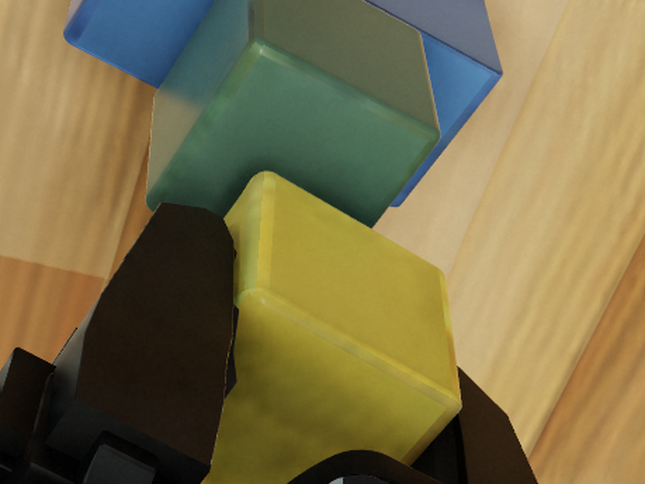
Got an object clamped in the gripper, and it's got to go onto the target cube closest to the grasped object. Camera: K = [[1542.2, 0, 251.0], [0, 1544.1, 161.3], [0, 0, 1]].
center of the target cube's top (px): (291, 175)
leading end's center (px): (293, 299)
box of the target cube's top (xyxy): [140, 39, 446, 297]
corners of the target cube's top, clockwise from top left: (254, 39), (446, 138), (324, 297), (140, 211)
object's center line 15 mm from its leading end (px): (291, 365)
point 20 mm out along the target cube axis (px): (294, 266)
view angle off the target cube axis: 34°
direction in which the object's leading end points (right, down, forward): [0.04, -0.48, 0.88]
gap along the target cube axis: 9.1 mm
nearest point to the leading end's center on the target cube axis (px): (292, 214)
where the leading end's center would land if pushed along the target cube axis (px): (292, 258)

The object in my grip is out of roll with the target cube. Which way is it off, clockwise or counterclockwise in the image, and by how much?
Clockwise, by 2°.

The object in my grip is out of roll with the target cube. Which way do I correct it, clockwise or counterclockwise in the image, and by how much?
Counterclockwise, by 2°.

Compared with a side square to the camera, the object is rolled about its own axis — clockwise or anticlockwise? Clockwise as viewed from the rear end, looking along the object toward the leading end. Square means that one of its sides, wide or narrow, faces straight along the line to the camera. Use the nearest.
clockwise

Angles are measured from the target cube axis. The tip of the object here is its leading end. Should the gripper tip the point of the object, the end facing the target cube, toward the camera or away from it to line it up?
Toward the camera

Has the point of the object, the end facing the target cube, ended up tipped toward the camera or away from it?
Away from it

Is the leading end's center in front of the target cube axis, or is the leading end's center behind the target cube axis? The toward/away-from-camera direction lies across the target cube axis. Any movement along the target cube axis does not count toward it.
behind

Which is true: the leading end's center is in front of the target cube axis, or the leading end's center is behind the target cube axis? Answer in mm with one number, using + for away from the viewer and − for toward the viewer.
13.6
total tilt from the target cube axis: 5°
